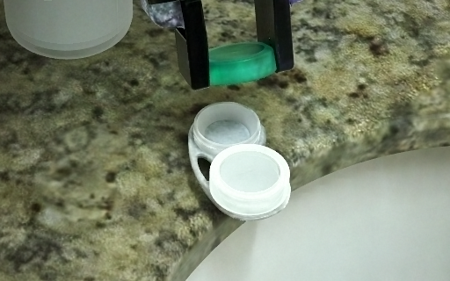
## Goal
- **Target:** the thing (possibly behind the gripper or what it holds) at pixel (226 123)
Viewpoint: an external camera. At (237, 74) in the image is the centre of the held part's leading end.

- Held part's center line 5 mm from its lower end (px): (236, 61)
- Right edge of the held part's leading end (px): (276, 68)
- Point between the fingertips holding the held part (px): (236, 72)
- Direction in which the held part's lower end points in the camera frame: [0.15, 0.94, 0.30]
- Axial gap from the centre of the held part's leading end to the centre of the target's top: 24.0 mm
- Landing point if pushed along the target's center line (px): (236, 119)
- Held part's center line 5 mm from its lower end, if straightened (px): (238, 64)
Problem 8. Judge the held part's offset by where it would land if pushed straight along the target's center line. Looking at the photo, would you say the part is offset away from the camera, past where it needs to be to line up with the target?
Yes
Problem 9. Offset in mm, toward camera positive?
-2.5 mm
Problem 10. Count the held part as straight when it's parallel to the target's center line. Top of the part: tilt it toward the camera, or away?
Toward
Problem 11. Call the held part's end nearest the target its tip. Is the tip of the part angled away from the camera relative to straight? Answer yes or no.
no
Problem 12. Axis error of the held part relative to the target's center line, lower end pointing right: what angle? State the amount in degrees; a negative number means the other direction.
10
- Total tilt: 28°
